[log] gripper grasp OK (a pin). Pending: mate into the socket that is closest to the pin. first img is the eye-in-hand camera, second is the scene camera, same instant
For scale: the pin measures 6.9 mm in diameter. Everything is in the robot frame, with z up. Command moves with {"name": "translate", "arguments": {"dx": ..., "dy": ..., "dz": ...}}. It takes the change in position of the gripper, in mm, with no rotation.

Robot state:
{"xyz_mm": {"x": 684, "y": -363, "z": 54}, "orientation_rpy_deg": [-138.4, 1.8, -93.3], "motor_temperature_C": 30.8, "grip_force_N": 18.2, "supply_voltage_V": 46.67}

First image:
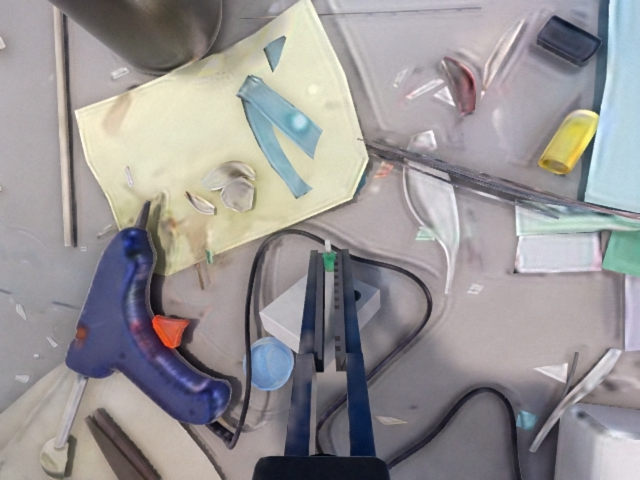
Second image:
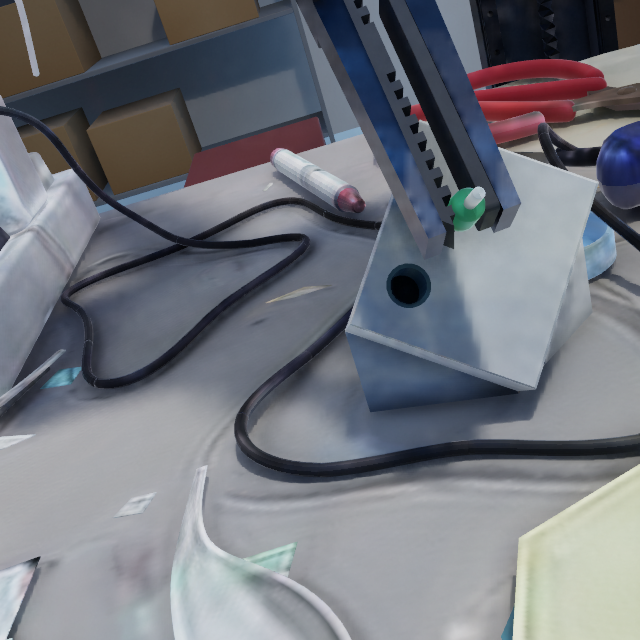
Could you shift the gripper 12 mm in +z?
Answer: {"name": "translate", "arguments": {"dx": 0, "dy": 0, "dz": 12}}
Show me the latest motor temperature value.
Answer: 30.8 C
